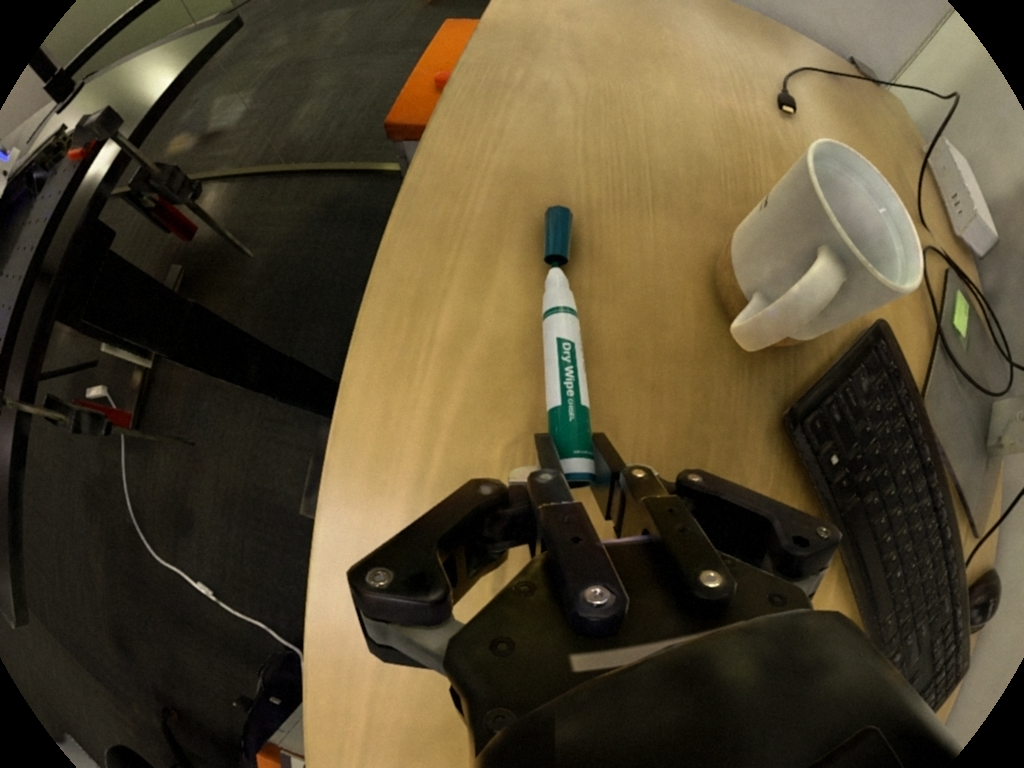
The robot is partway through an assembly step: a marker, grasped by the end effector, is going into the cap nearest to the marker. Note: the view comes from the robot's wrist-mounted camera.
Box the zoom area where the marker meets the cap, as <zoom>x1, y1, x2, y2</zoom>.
<zoom>500, 210, 600, 310</zoom>
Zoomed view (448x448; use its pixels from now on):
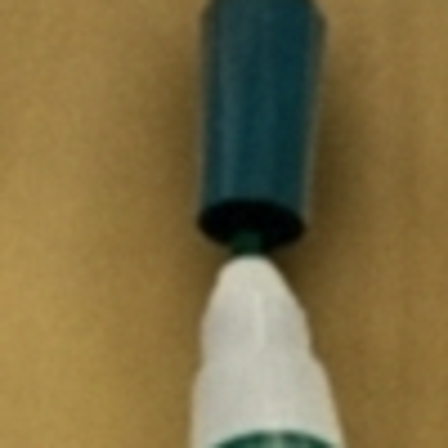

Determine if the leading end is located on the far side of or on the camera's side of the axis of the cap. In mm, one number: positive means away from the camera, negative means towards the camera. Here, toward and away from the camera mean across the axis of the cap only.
-9.8

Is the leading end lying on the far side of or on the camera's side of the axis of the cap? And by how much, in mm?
Camera's side, 9.8 mm

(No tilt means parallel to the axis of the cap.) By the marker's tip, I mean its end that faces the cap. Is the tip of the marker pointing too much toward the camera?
No

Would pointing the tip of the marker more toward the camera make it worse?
No

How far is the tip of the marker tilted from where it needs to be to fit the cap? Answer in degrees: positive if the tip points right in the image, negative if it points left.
-7°

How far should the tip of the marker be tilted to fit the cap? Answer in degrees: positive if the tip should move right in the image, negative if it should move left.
+7°
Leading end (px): [242, 236]
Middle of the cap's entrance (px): [250, 225]
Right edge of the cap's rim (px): [301, 229]
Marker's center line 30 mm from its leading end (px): [262, 427]
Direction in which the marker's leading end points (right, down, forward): [-0.01, -0.90, 0.45]
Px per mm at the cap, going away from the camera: 3.9
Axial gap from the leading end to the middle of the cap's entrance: 7.4 mm
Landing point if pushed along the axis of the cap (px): [246, 185]
